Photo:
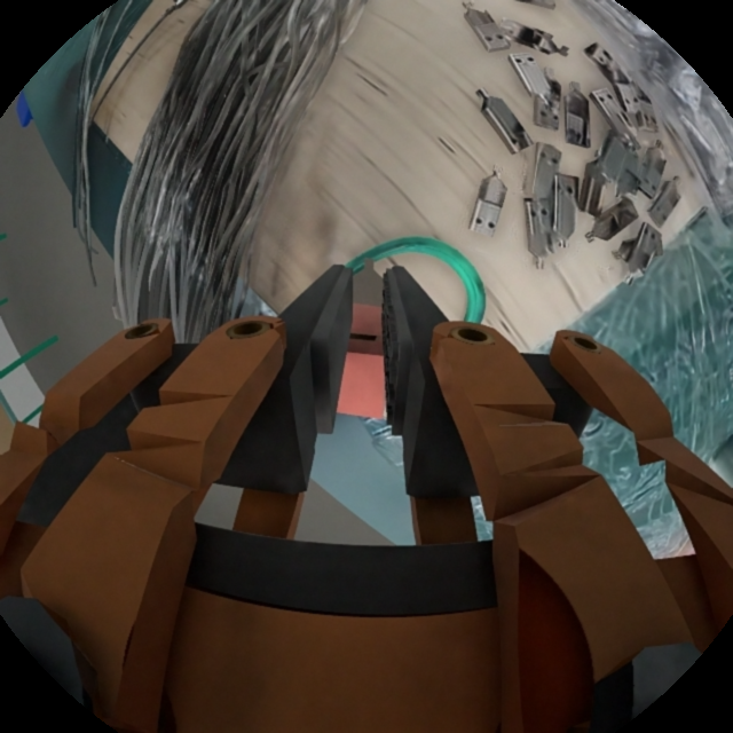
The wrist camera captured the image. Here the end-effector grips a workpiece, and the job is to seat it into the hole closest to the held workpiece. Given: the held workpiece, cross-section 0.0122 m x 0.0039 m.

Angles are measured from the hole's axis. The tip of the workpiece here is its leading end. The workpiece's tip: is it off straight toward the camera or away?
Away, by 16°.
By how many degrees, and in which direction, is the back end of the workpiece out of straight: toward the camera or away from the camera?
16°, toward the camera
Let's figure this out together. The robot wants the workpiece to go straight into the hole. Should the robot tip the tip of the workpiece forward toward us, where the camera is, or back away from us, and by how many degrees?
Forward toward us, 16 degrees.
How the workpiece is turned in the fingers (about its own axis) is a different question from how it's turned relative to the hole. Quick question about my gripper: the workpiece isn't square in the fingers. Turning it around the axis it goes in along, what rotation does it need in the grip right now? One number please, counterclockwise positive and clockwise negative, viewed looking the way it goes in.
11°
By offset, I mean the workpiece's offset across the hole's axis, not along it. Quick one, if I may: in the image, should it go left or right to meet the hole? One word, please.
left
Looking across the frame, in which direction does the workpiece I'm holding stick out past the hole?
To the right.
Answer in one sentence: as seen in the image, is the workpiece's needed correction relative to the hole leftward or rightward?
Its needed correction is leftward.
